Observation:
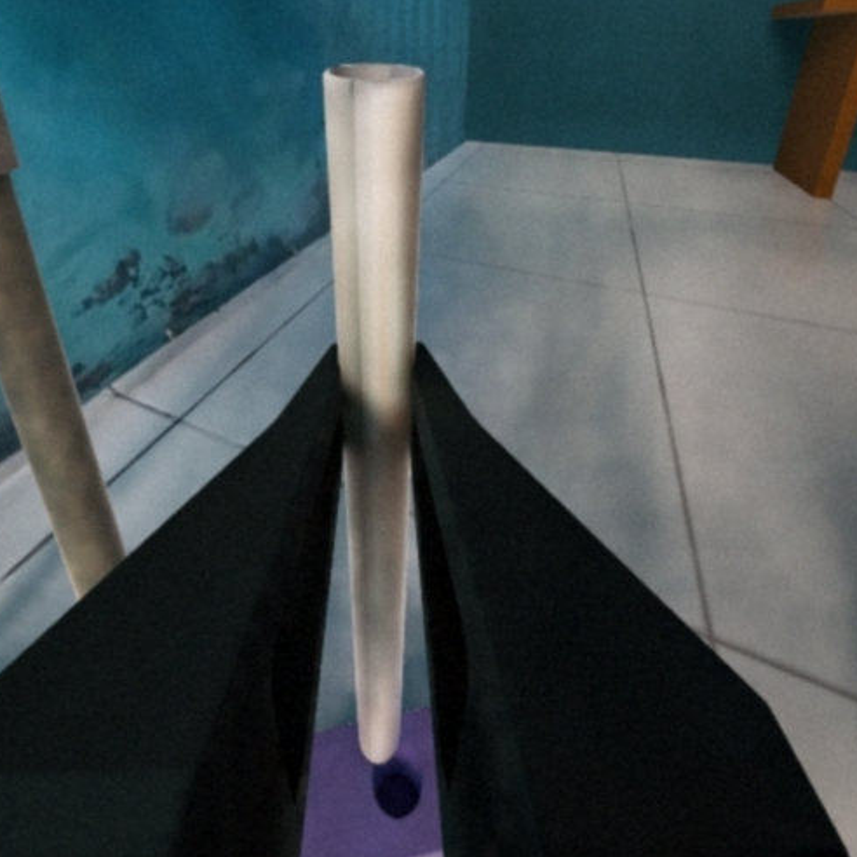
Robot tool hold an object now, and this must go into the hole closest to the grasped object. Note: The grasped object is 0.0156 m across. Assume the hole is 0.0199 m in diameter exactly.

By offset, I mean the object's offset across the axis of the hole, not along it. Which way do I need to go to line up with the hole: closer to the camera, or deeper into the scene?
Closer to the camera.

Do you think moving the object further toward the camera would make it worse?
No

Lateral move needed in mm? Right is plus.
7 mm

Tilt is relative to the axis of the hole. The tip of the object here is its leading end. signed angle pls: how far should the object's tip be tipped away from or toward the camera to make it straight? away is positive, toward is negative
-6°

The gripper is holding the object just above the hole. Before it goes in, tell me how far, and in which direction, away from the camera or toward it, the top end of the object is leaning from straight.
6 degrees, toward the camera
